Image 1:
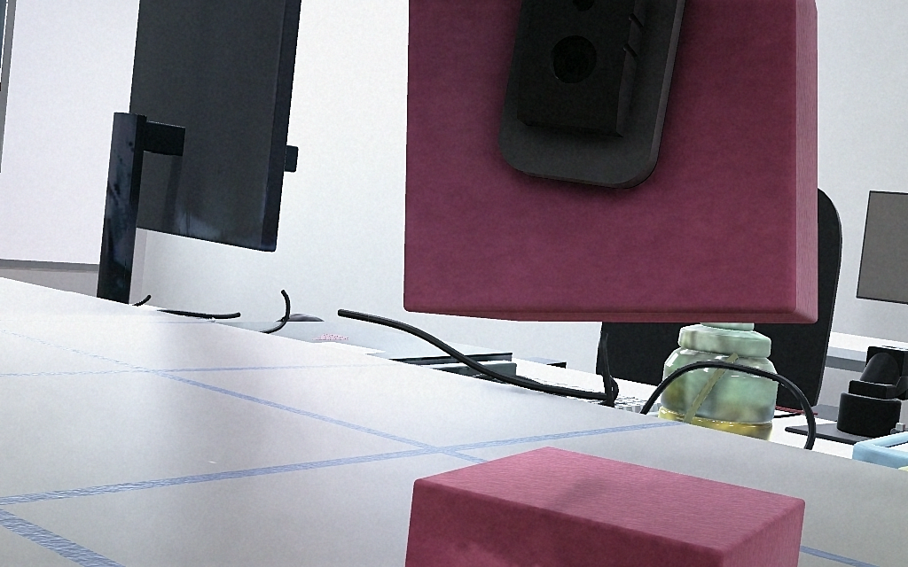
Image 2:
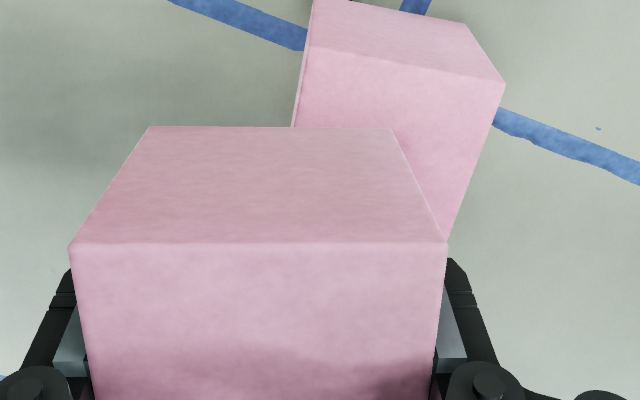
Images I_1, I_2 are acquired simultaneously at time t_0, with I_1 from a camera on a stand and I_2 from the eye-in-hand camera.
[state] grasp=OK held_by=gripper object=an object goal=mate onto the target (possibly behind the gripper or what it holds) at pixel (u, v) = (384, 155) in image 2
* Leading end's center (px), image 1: (628,318)
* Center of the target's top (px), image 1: (618,489)
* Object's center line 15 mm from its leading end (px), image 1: (629,228)
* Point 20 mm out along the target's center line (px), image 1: (630,387)
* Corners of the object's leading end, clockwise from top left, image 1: (401,311), (795,313), (818,323), (516,321)
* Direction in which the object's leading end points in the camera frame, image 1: [-0.02, 1.00, -0.05]
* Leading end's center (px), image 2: (272,230)
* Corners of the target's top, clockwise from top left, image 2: (308,44), (509,83), (446,246), (276,218)
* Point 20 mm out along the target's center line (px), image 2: (389,189)
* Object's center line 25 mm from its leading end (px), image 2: (269,283)
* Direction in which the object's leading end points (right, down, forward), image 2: [-0.05, -0.43, 0.90]
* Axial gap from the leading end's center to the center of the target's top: 35 mm
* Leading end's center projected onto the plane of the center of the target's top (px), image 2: (282,165)
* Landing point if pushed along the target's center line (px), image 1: (604,526)
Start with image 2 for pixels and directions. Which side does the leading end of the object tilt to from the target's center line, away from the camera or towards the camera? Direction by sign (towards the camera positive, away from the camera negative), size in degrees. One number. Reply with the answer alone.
-7
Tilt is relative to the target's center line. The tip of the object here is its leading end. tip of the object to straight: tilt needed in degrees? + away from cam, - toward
-7°
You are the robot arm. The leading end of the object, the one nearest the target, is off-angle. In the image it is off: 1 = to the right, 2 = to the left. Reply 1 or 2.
2
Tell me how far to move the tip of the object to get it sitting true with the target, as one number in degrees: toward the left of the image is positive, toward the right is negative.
-4°
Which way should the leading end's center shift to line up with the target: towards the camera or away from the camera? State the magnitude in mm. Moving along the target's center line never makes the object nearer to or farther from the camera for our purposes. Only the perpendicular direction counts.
3 mm towards
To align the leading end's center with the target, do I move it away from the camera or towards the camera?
Towards
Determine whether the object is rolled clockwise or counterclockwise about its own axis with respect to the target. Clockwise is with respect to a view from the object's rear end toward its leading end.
Counterclockwise
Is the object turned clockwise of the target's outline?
No.
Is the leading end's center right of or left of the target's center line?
Left
